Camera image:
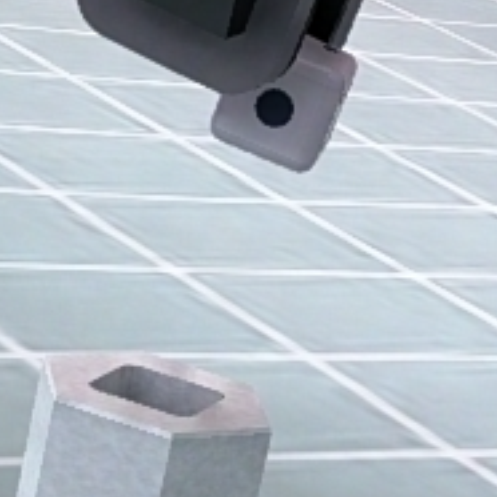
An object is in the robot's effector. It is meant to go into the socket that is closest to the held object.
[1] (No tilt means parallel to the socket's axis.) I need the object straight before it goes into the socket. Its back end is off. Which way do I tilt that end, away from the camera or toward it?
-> Away from the camera.

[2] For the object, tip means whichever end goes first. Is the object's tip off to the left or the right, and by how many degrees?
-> The left, 9°

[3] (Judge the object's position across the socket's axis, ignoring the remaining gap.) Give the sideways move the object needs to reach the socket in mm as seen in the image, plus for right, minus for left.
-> -5.7 mm

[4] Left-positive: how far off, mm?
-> -5.7 mm

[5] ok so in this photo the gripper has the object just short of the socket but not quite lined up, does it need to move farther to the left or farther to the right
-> farther to the left

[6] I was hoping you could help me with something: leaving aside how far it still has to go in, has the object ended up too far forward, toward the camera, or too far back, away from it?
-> forward
